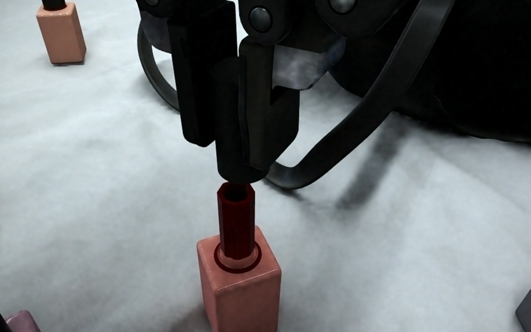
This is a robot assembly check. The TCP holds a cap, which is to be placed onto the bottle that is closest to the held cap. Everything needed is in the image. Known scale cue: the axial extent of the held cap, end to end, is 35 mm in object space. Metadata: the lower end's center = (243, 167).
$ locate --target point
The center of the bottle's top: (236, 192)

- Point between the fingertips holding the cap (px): (241, 139)
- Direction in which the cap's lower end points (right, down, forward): [0.00, 0.78, 0.63]
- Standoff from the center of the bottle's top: 10.2 mm
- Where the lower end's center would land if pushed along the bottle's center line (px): (244, 190)
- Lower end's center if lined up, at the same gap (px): (235, 169)
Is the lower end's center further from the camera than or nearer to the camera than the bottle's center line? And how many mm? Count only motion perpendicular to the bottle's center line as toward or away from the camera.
Further, 0.6 mm
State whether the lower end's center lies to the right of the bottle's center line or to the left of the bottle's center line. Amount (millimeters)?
Right, 2.7 mm
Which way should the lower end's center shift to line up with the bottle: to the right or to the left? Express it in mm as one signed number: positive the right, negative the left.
-2.7
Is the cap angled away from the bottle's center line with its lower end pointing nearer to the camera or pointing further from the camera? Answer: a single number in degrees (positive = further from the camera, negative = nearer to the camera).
-1
